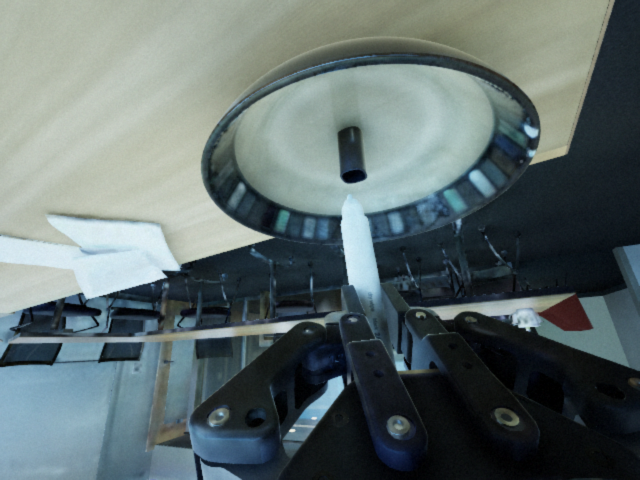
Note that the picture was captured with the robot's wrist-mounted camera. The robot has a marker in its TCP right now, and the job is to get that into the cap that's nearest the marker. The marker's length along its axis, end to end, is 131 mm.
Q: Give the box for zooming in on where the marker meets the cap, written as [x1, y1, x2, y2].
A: [300, 170, 400, 270]
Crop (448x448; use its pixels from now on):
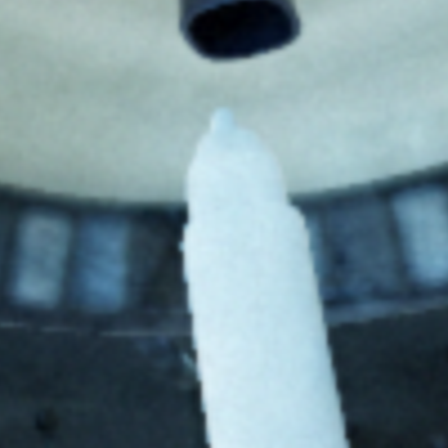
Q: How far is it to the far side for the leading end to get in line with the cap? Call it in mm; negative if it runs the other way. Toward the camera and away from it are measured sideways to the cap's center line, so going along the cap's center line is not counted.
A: -10.8
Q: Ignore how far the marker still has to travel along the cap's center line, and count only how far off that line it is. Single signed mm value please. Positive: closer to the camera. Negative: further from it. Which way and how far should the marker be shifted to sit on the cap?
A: 10.8
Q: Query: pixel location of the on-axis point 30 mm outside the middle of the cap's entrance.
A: (258, 206)
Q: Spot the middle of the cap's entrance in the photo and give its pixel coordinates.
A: (240, 28)
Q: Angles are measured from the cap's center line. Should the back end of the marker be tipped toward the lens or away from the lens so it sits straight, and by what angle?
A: Away from the lens, 12.2°
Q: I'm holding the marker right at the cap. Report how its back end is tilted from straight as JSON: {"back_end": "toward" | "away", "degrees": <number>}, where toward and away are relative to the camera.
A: {"back_end": "toward", "degrees": 12.2}
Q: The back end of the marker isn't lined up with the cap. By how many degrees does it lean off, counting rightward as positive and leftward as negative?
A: +3.4°
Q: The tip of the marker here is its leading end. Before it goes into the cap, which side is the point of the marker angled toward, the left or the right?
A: It's angled toward the left.
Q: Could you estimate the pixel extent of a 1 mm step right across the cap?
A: 6.6
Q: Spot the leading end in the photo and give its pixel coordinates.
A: (222, 112)
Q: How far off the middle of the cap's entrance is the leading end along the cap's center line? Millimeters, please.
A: 8.3 mm
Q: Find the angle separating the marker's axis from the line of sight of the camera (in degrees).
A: 49.5 degrees
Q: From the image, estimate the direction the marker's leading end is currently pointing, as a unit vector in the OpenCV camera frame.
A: [-0.07, -0.84, 0.54]
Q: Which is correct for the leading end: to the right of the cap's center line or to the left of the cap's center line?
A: left
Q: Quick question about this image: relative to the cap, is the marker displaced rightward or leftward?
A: It's displaced leftward.
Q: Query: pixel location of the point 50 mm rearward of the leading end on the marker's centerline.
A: (267, 384)
